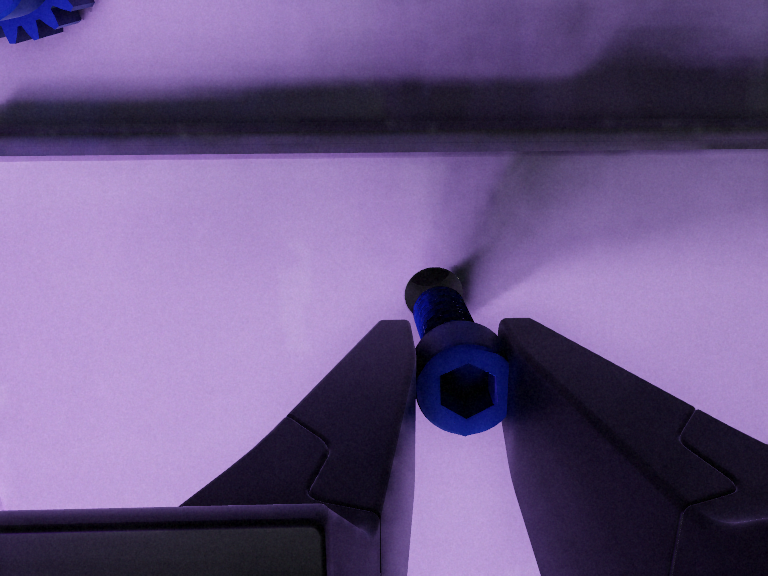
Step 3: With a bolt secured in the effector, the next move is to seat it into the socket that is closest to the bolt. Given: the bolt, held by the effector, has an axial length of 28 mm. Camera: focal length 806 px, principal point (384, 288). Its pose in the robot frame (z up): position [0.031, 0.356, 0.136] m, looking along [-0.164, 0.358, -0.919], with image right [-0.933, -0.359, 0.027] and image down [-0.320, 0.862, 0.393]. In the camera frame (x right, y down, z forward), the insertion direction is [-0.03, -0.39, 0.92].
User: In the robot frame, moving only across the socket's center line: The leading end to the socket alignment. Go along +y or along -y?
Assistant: -y
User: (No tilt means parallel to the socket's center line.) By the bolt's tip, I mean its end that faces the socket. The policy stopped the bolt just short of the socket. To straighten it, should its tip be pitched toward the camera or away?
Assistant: Its tip should be pitched toward the camera.
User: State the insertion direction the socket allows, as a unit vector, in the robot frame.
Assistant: [0.00, 0.00, -1.00]
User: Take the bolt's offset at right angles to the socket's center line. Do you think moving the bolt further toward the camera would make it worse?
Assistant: No
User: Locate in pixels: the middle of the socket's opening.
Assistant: (433, 294)
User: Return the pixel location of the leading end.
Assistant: (439, 309)
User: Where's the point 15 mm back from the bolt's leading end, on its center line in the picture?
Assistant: (448, 348)
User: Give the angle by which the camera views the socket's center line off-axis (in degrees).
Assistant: 24.2 deg
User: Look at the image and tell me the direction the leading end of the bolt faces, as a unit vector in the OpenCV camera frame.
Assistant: [-0.02, -0.33, 0.94]
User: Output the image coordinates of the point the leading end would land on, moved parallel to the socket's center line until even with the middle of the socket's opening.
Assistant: (438, 306)
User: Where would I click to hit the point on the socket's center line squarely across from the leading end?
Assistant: (434, 297)
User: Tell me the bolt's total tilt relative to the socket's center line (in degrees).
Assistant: 3.7 deg
